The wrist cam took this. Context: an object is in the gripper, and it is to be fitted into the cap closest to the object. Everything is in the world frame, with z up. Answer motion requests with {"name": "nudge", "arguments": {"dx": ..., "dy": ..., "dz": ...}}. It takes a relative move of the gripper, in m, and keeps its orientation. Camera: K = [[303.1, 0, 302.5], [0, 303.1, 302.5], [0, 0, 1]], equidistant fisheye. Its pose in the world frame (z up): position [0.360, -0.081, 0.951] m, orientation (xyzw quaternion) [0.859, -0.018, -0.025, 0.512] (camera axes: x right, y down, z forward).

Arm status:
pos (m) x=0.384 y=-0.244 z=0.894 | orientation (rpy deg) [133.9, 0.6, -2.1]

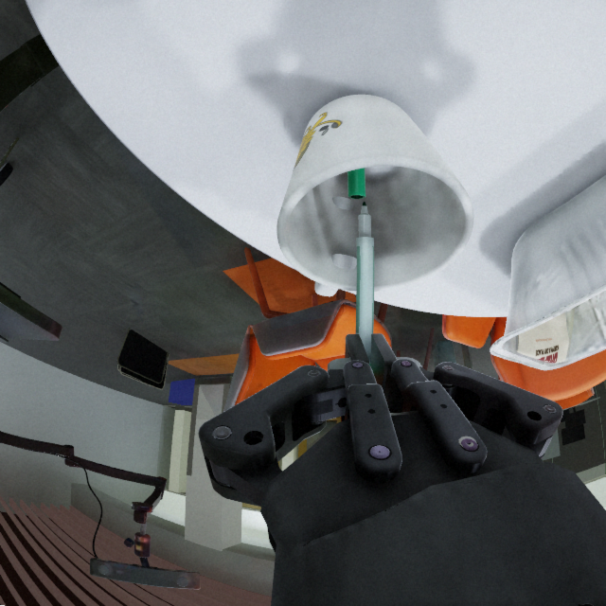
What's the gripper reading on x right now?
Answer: 0.384

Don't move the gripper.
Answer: {"name": "nudge", "arguments": {"dx": 0.000, "dy": 0.000, "dz": 0.000}}
